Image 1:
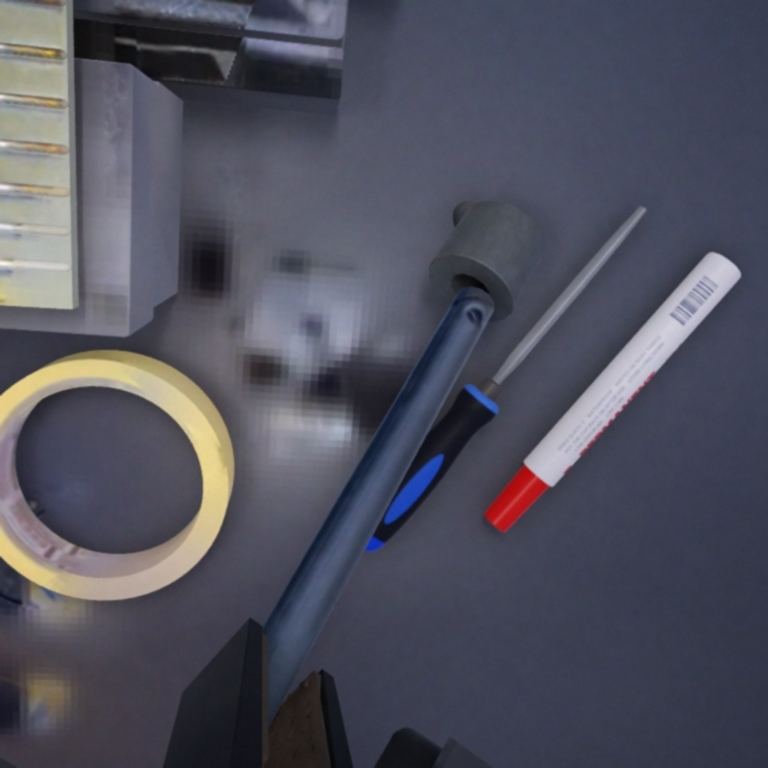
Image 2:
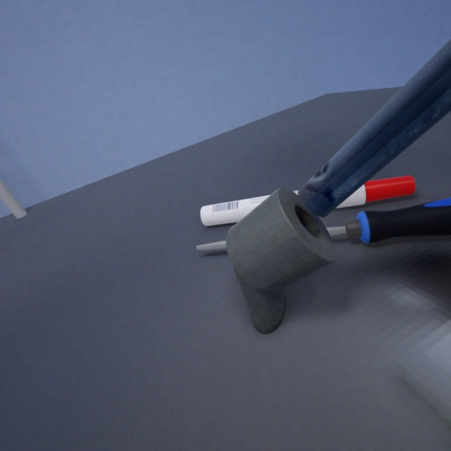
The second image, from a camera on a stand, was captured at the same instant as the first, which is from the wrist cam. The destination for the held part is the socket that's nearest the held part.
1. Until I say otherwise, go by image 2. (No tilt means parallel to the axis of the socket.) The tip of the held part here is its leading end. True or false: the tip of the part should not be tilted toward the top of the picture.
False
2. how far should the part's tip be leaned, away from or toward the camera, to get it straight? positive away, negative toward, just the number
-4°
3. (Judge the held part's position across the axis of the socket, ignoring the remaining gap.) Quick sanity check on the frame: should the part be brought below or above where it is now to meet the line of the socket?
Below
